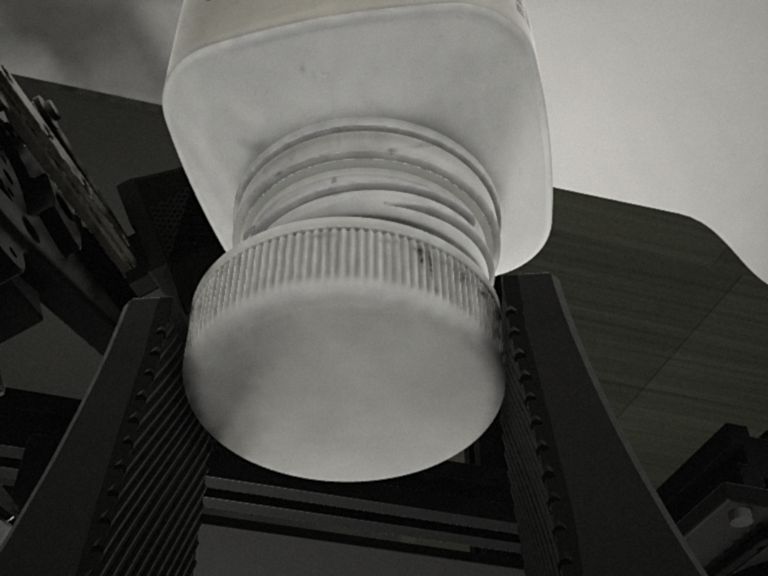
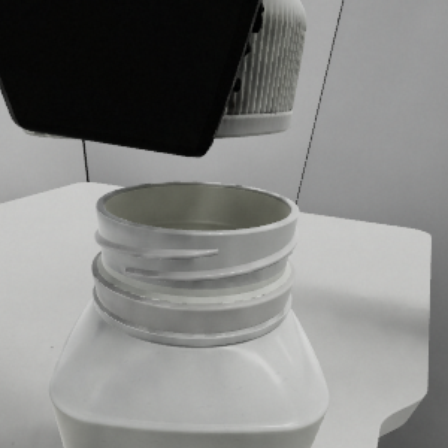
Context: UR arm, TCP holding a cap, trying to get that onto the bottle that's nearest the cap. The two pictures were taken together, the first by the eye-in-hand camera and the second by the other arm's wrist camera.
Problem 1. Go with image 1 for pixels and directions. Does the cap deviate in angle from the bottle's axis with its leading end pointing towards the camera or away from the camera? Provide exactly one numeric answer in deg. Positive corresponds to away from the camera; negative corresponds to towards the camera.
1.6

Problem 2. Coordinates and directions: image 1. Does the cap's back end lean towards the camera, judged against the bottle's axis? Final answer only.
Yes

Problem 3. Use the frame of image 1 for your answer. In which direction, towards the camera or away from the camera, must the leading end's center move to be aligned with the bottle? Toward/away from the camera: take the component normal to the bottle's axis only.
Away

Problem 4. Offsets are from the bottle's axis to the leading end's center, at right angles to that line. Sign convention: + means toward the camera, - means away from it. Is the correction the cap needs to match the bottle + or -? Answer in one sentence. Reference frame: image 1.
The correction is -.

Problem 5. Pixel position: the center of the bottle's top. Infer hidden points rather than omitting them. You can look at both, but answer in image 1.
(365, 305)

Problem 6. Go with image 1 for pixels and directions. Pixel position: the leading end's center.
(347, 329)

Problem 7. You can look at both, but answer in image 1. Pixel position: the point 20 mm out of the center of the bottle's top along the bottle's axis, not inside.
(362, 425)

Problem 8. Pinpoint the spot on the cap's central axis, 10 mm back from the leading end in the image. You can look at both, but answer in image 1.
(345, 391)

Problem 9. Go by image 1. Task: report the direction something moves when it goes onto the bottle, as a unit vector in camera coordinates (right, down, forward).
[0.01, -0.75, 0.66]

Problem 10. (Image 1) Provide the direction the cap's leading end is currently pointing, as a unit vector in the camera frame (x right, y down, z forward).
[-0.01, -0.73, 0.68]

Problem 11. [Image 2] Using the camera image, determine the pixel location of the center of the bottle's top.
(196, 201)

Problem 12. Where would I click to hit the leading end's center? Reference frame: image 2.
(157, 128)

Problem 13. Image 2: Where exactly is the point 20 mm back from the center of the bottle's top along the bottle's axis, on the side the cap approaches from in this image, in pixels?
(207, 24)

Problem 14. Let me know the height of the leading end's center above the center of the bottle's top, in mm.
10 mm

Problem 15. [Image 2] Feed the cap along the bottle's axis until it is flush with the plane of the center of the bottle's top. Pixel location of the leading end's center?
(158, 201)

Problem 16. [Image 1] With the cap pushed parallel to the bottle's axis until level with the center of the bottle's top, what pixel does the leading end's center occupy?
(349, 274)
